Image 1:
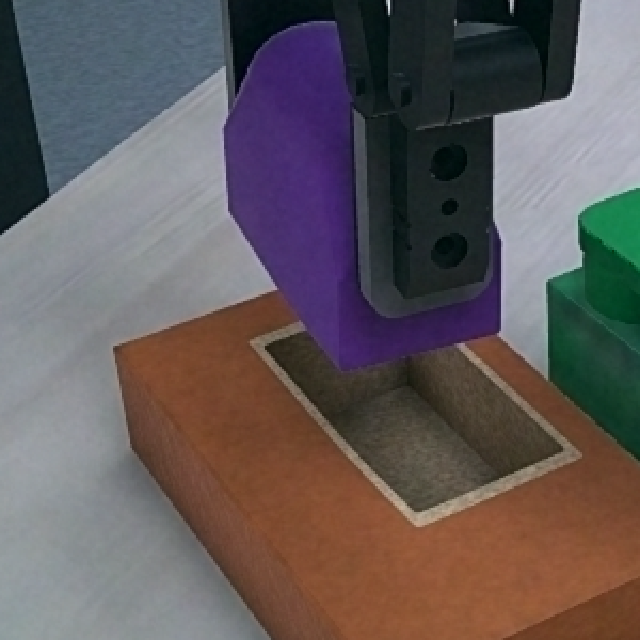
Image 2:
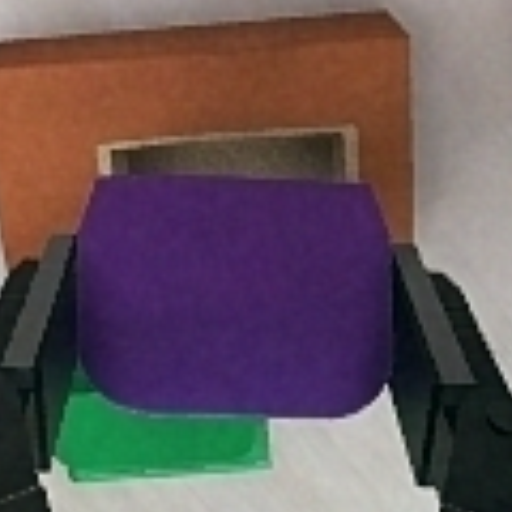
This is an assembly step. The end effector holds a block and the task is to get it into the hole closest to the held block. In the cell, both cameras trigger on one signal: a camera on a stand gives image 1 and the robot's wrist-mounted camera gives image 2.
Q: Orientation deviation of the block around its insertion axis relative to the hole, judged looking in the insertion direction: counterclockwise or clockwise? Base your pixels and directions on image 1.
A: clockwise

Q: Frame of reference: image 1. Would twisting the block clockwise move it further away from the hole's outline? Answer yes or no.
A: Yes

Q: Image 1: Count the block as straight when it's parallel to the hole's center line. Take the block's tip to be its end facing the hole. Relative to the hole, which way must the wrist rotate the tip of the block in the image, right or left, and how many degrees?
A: Right, 4 degrees

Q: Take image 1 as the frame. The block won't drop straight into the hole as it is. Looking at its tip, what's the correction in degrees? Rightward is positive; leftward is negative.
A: +4°

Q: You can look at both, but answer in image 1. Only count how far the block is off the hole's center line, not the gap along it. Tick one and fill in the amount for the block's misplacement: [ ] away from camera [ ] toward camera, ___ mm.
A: Toward camera, 3.1 mm

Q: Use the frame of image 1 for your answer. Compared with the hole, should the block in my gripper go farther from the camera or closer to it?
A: It should go farther from the camera.

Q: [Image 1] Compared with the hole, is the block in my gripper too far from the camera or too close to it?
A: It's too close to the camera.

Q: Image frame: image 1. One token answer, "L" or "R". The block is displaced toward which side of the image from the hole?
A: L
